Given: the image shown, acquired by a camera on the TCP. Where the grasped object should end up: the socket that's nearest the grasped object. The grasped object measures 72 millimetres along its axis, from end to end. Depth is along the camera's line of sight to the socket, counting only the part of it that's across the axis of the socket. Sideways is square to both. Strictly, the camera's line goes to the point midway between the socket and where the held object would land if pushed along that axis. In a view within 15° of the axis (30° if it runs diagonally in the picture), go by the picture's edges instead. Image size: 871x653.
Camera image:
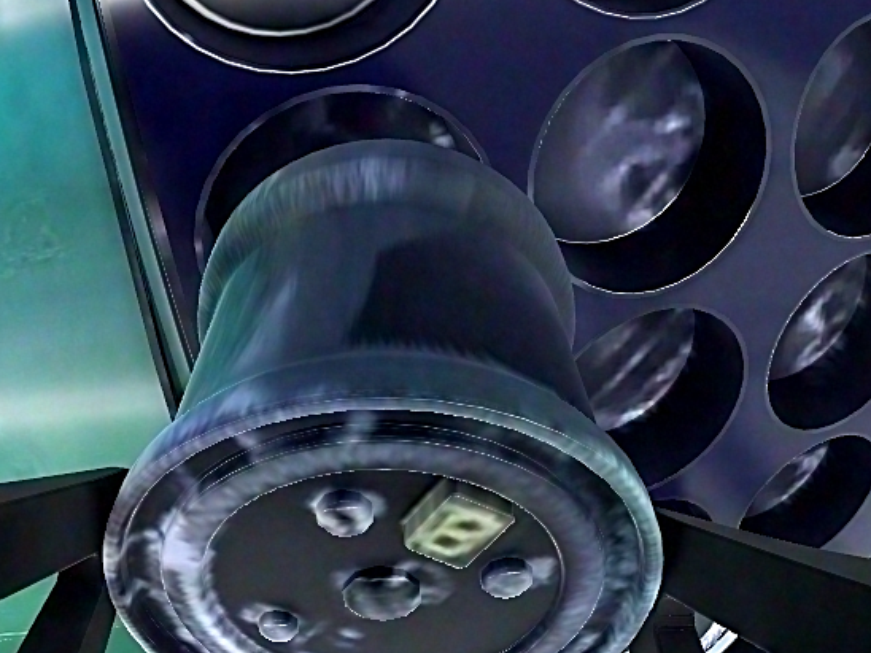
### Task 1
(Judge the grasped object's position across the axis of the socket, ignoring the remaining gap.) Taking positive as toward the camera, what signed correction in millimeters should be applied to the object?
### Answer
-3.5 mm
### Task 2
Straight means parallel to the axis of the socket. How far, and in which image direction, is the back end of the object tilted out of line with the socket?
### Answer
12.0° to the left
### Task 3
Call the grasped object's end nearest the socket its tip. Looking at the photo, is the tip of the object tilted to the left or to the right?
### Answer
To the right.
